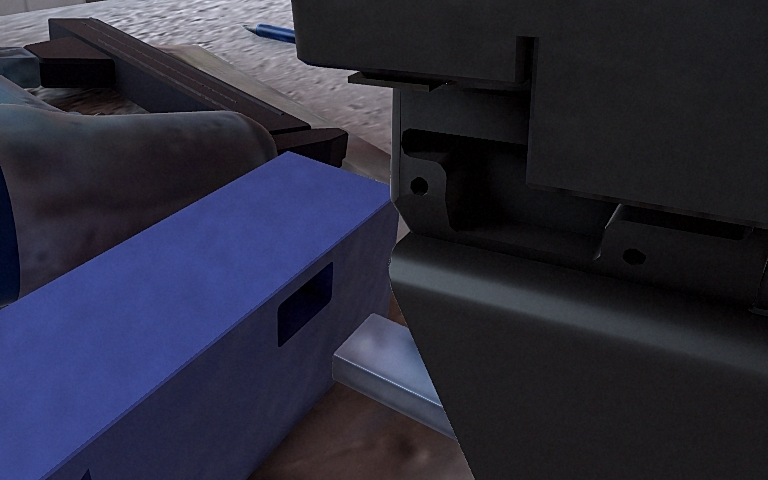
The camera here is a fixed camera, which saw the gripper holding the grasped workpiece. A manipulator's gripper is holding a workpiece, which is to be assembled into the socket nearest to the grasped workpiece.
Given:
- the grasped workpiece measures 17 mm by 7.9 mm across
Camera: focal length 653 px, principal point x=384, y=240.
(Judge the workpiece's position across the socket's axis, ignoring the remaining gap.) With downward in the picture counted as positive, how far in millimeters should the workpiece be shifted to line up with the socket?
-4 mm
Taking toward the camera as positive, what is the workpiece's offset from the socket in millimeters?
-7 mm
